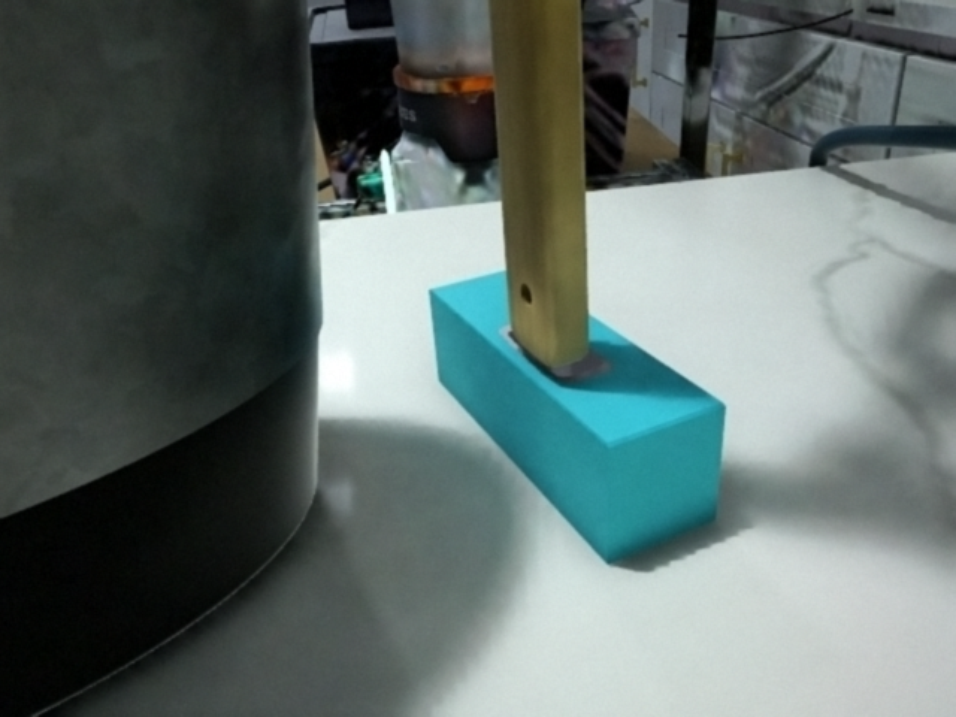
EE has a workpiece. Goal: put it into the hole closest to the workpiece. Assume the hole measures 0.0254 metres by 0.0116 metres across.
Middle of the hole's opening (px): [551, 348]
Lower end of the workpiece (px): [546, 350]
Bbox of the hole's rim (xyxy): [508, 322, 602, 376]
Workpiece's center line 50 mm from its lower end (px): [533, 111]
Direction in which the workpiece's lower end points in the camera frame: [0.09, 0.88, 0.47]
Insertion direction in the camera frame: [0.07, 0.88, 0.48]
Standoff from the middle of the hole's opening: 3 mm
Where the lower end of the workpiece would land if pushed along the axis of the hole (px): [547, 361]
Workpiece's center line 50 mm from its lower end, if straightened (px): [538, 111]

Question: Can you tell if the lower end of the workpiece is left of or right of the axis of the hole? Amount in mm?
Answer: Left, 1 mm

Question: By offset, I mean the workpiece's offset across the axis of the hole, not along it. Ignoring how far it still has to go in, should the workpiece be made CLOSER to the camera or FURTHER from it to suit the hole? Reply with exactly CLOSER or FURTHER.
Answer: FURTHER

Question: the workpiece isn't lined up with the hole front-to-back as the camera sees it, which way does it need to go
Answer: back, away from the camera

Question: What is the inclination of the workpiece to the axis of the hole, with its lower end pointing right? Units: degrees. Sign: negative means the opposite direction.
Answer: 1
